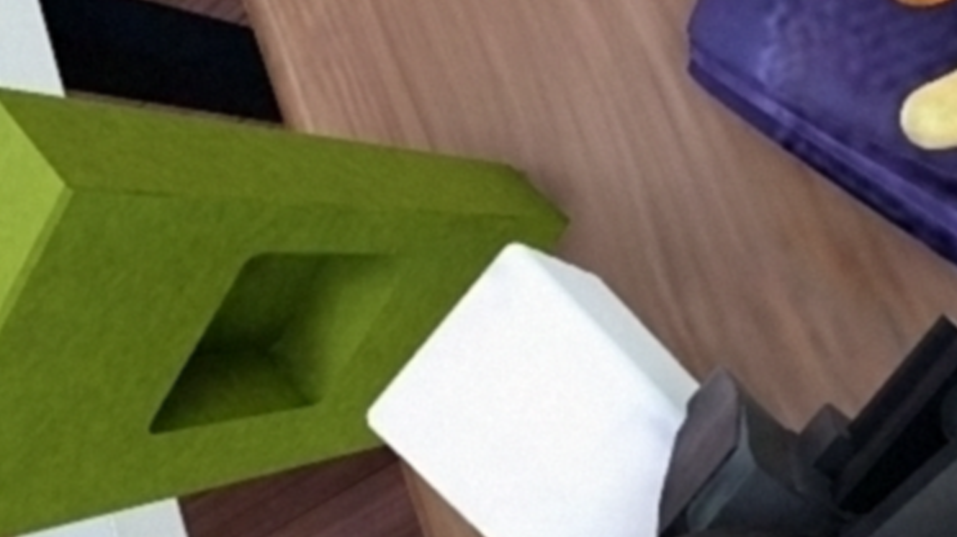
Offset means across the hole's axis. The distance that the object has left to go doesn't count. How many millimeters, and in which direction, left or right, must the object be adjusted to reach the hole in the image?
22 mm, left

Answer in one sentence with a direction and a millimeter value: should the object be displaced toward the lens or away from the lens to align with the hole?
It should be displaced 2 mm away from the lens.

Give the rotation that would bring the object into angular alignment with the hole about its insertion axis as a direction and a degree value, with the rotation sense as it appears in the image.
anticlockwise 13 deg

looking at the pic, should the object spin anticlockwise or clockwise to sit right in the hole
anticlockwise
